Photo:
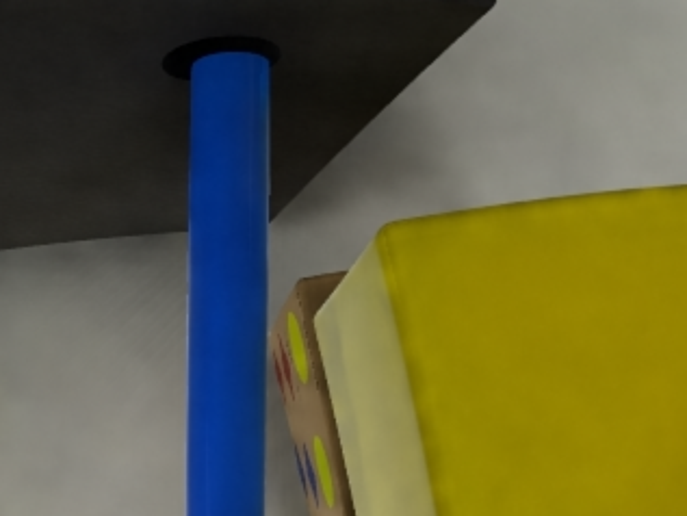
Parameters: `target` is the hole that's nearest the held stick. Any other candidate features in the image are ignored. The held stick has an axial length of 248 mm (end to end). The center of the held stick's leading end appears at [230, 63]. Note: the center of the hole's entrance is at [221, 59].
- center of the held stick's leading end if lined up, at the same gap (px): [222, 64]

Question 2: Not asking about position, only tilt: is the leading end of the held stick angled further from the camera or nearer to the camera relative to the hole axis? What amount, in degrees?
nearer, 1 degree

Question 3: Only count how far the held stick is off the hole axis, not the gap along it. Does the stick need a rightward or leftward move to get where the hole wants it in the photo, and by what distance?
Leftward, 1 mm
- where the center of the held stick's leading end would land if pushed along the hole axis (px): [230, 58]
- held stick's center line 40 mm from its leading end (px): [231, 432]

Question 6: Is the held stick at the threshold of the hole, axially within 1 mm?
yes
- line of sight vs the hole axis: 65 degrees
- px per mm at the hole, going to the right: 9.6

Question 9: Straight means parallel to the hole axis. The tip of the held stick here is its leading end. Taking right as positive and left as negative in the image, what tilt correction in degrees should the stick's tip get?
-6°

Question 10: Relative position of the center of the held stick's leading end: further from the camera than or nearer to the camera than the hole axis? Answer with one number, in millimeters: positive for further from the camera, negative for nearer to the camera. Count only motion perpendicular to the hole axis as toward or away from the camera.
0
